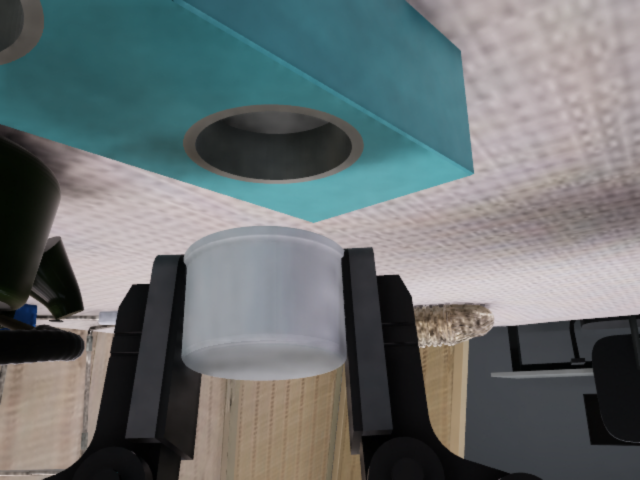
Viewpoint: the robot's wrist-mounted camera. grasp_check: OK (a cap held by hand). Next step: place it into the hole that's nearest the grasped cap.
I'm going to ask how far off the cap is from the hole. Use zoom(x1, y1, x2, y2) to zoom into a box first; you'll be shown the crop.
zoom(90, 40, 460, 410)
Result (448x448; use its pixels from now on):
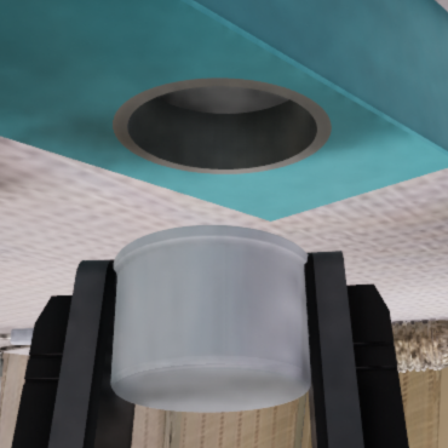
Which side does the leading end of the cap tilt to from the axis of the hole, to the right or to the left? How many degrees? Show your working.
Leading end at (214, 269)
20 mm back along its center line: (212, 382)
If it were straight, that would be at (213, 386)
The difference has a component of 0.7 px to the left
At about 6.15 px/mm, that's 0.7 / 6.15 = 0.1 mm
Its tail end leans asin(0.1 / 20) = 0° that way
Answer: 0°
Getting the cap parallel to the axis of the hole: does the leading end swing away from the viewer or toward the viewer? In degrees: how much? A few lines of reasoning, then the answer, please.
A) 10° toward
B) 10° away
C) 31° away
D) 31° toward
If it were straight, the cap would be seen about 76° from end-on
It's seen about 66° from end-on
Its tail end leans 76 - 66 = 10° toward the viewer, so its leading end points away from the viewer
Answer: A
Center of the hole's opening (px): (223, 133)
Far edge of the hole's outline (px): (222, 169)
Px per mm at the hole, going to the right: 5.4
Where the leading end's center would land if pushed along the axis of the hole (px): (214, 132)
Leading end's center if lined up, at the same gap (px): (223, 269)
